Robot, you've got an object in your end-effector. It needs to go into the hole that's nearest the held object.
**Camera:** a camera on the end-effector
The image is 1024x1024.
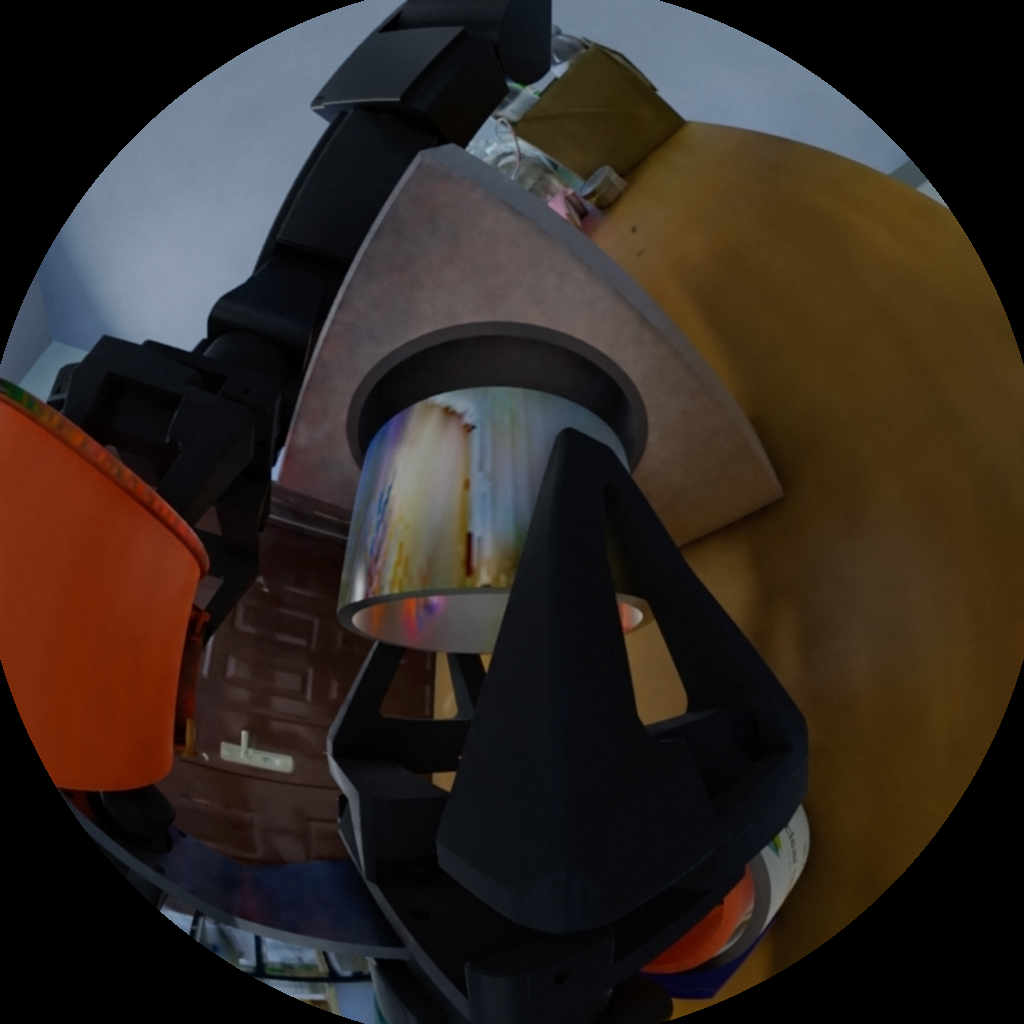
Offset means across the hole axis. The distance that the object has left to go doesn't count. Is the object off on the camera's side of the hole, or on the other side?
the other side

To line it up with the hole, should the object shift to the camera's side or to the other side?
the camera's side

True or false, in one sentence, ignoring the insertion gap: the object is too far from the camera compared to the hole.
True, it is too far from the camera.
